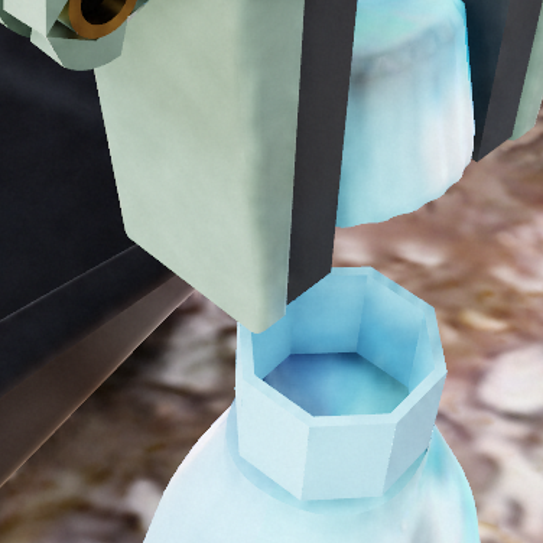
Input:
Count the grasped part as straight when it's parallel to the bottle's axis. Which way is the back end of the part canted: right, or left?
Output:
It's canted left.

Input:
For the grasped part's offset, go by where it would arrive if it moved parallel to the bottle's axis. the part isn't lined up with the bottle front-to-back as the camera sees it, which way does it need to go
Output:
forward, toward the camera

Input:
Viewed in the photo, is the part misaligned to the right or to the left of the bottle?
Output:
Left

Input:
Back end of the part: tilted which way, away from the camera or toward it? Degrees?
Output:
Away from the camera, 9°

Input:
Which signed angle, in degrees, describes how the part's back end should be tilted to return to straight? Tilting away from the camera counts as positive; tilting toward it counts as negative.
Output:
-9°

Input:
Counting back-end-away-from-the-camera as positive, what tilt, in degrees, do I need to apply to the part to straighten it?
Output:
-9 degrees
